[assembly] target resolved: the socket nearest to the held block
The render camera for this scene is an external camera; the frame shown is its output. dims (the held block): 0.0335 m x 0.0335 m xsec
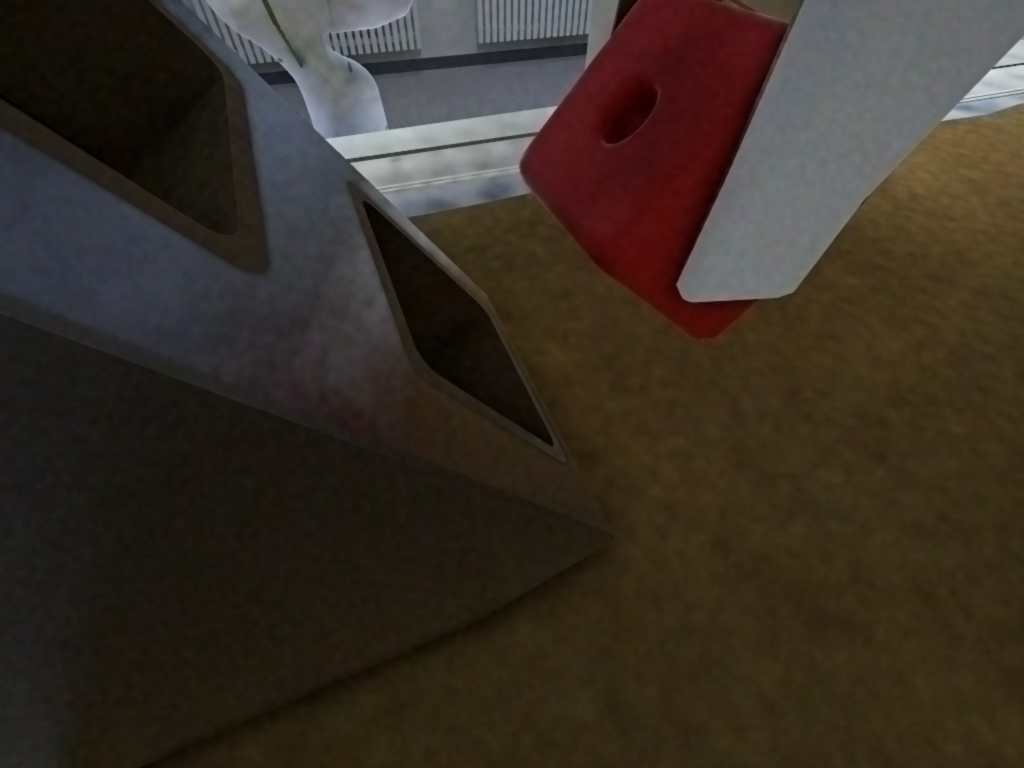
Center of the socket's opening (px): (463, 328)
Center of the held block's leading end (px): (607, 260)
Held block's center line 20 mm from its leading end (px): (697, 161)
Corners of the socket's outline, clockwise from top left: (358, 193), (485, 309), (558, 450), (421, 364)
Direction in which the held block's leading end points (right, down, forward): [-0.63, 0.68, 0.37]
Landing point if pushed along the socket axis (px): (486, 350)
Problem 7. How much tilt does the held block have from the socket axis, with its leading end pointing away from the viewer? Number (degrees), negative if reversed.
+7.7
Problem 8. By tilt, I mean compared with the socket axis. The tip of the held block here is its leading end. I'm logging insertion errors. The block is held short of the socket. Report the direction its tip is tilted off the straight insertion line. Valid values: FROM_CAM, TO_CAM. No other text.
FROM_CAM
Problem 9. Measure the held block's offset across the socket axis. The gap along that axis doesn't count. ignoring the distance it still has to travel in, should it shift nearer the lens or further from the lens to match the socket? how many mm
nearer the lens, 4 mm
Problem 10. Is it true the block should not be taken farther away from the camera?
Yes
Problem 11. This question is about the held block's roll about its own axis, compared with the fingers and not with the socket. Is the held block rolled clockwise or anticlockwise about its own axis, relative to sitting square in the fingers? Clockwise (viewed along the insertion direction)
Anticlockwise
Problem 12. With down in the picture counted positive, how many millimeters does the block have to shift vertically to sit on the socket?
-5 mm
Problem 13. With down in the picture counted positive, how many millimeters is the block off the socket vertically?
5 mm
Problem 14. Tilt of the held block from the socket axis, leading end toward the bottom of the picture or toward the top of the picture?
Down
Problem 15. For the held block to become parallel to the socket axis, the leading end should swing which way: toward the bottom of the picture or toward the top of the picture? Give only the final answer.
Up
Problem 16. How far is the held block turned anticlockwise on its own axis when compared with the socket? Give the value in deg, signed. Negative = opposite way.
-5.1
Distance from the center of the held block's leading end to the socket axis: 7 mm
